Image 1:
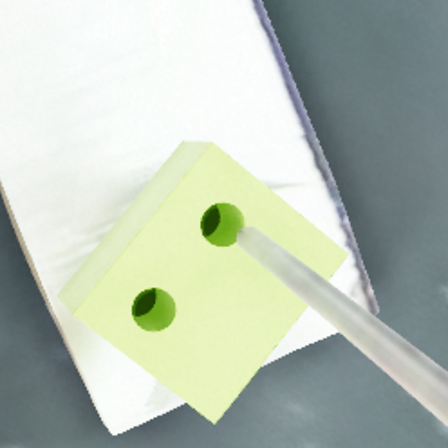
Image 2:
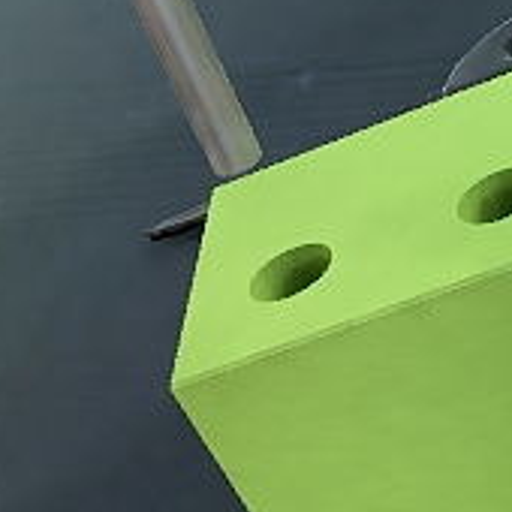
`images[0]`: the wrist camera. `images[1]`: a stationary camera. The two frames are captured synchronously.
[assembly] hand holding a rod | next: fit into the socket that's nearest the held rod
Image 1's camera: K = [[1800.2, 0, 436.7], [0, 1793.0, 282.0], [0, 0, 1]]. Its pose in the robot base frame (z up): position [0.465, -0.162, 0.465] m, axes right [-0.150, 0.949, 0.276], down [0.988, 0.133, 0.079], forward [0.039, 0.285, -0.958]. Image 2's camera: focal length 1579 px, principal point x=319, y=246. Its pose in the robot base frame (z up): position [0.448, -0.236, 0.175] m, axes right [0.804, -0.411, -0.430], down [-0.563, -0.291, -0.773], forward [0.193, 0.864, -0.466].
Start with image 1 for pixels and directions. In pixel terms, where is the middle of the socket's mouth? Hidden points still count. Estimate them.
x=222, y=224
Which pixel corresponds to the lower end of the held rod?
x=248, y=238
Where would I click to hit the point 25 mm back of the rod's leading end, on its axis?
x=269, y=255
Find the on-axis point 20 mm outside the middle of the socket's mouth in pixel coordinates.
x=239, y=229
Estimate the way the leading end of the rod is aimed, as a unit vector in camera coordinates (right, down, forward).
[-0.26, -0.15, 0.95]
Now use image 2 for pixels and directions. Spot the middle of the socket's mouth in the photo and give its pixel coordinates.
x=290, y=272
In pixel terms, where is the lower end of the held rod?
x=238, y=163
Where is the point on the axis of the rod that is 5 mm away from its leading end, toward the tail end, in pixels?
x=218, y=119
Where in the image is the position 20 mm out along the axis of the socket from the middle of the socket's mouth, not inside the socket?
x=195, y=107
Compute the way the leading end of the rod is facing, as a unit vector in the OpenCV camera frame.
[0.36, 0.81, 0.46]
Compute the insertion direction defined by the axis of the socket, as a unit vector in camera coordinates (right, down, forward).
[0.43, 0.77, 0.47]
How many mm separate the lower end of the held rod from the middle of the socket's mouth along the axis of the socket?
11 mm
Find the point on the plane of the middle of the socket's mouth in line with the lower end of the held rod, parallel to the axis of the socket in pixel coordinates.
x=289, y=252
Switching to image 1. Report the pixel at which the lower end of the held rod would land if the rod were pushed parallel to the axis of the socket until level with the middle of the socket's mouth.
x=238, y=235
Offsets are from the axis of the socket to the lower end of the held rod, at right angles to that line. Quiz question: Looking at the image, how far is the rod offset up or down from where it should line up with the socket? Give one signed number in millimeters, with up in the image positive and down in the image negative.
-2 mm
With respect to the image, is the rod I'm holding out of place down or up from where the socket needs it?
down
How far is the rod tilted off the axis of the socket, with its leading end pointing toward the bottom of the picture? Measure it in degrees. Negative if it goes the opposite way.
-4
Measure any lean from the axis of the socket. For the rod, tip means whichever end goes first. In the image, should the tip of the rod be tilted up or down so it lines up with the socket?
down
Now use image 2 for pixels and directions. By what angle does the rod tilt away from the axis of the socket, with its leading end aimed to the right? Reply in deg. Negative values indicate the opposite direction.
-4
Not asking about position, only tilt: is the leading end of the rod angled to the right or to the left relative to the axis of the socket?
left
